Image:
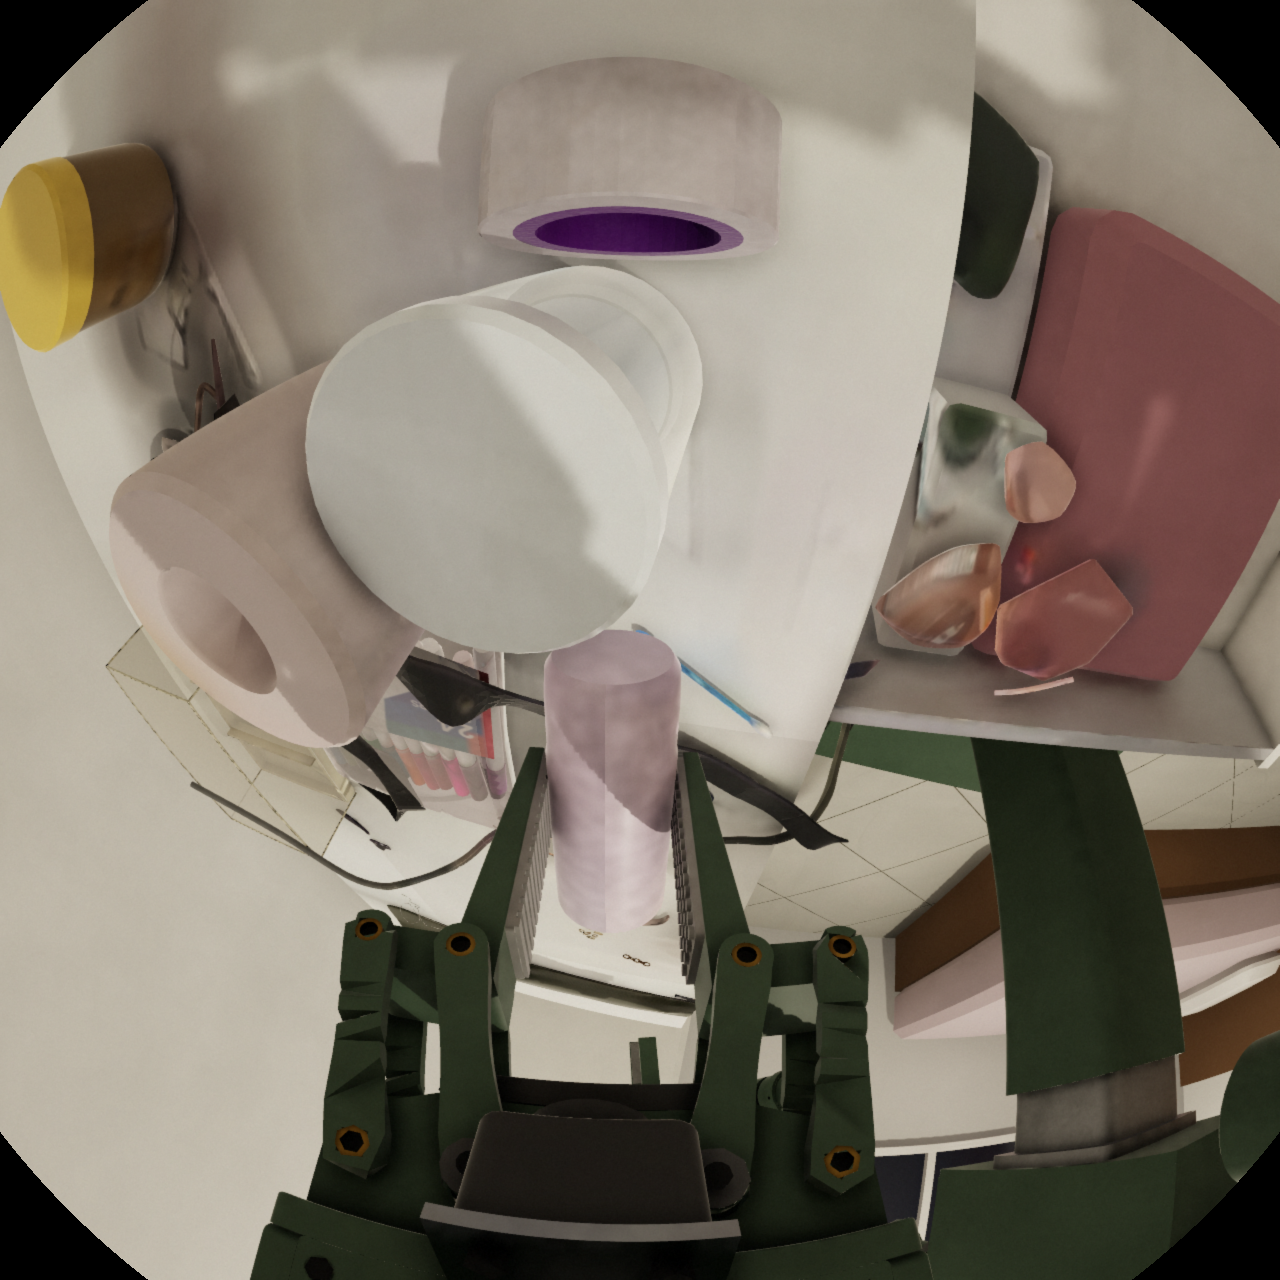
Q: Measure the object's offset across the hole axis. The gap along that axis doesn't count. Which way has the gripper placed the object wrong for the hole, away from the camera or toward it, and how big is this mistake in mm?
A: Away from the camera, 4.1 mm.
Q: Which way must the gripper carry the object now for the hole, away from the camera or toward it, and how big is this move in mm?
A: Toward the camera, 4.1 mm.
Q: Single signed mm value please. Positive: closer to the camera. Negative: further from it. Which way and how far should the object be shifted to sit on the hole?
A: 4.1
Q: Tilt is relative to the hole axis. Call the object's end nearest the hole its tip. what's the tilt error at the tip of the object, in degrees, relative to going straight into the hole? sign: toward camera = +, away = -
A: -4°
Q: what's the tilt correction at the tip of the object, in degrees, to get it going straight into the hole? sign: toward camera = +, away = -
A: +4°
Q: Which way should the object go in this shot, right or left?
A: It should go right.
